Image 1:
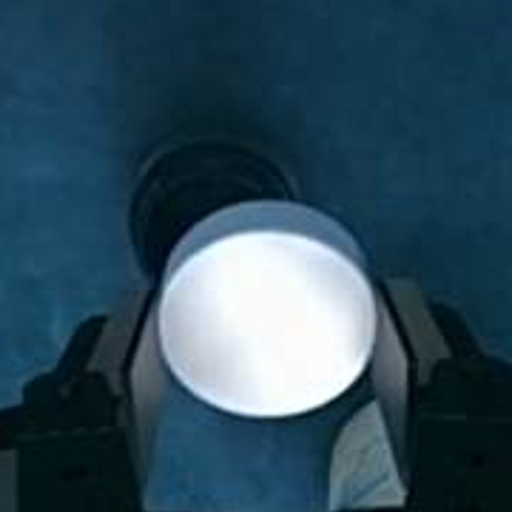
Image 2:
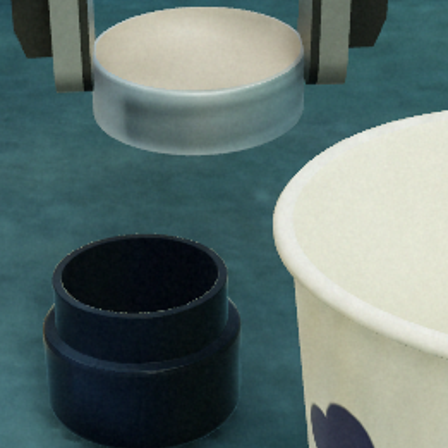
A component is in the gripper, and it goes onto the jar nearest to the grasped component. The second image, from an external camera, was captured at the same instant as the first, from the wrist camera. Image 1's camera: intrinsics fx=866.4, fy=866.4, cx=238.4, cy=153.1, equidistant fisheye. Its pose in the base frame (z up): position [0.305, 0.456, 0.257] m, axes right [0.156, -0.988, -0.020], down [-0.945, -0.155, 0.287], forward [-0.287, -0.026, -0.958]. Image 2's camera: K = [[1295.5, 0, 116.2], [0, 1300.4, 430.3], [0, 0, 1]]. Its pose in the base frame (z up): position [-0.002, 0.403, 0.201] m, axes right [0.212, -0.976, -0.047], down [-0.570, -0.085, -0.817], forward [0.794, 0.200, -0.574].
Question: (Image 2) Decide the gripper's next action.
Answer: Swing the component's back end 4° further from the camera, pivoting on its leading end. Move the component 12.4 mm to the left and 2.9 mm nearer to the camera. Then guide it straight on.
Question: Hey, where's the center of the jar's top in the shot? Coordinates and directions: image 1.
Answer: (211, 244)
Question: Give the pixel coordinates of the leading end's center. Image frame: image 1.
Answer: (267, 296)
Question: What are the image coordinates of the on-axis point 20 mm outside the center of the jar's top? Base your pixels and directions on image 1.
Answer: (206, 281)
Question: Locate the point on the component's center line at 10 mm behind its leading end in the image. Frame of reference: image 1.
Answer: (267, 323)
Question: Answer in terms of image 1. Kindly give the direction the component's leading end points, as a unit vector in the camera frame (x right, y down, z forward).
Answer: [0.01, -0.35, 0.94]
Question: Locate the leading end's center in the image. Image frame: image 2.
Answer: (197, 107)
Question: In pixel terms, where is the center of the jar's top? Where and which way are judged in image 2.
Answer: (139, 273)
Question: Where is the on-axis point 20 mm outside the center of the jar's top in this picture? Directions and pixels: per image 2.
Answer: (135, 182)
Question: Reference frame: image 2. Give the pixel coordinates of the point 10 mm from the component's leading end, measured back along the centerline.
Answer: (197, 56)
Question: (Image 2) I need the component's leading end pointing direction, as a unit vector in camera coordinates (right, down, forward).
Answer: [0.05, 0.78, 0.63]
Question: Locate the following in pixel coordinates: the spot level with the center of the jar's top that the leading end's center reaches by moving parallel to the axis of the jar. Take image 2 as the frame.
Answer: (199, 264)
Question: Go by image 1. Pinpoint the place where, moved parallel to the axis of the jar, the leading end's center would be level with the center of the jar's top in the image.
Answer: (265, 230)
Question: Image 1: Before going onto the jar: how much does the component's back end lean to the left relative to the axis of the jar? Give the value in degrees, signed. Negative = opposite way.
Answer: 0
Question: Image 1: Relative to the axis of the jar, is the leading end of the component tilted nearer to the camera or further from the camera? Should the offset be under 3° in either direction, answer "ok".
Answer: nearer
